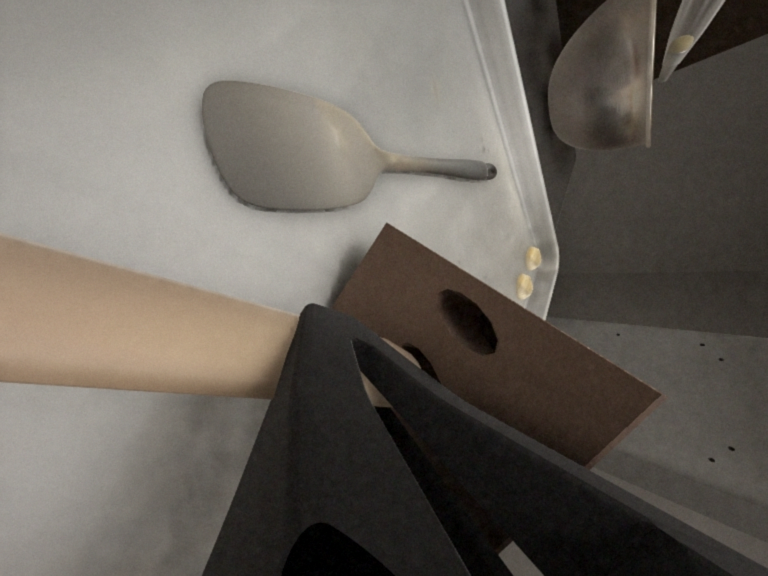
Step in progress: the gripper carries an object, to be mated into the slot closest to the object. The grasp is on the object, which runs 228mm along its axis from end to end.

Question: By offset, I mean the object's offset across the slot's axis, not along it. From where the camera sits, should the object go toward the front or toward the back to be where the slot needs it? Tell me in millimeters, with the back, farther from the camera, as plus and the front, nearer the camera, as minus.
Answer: +1.9 mm
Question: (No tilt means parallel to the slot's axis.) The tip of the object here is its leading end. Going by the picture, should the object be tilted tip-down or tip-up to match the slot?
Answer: tip-up
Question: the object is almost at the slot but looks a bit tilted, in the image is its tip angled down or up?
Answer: its tip is angled down.
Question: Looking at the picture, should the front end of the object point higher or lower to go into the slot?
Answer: higher
